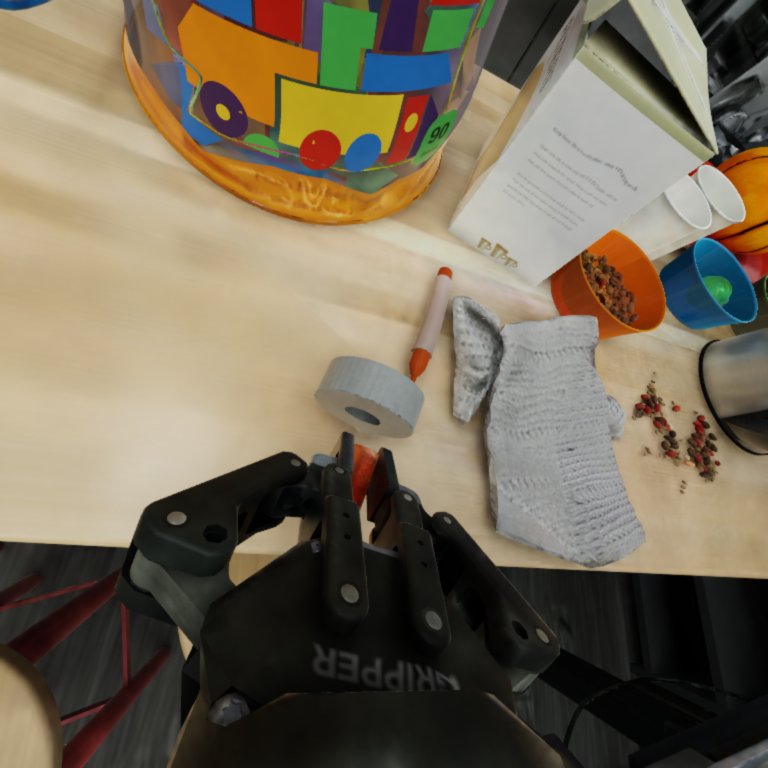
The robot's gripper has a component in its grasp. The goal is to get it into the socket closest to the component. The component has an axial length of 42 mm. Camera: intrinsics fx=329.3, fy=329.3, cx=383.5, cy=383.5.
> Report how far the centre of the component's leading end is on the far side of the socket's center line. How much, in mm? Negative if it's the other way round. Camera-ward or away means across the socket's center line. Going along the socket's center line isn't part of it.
-10.7
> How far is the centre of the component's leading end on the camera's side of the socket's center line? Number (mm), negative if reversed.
10.7
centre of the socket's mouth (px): (363, 416)
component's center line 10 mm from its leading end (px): (357, 467)
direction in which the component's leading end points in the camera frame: [0.33, -0.86, 0.39]
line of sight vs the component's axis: 79 deg
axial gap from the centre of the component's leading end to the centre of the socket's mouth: 20.8 mm
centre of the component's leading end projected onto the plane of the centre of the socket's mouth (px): (377, 416)
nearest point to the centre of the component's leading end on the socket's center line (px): (349, 447)
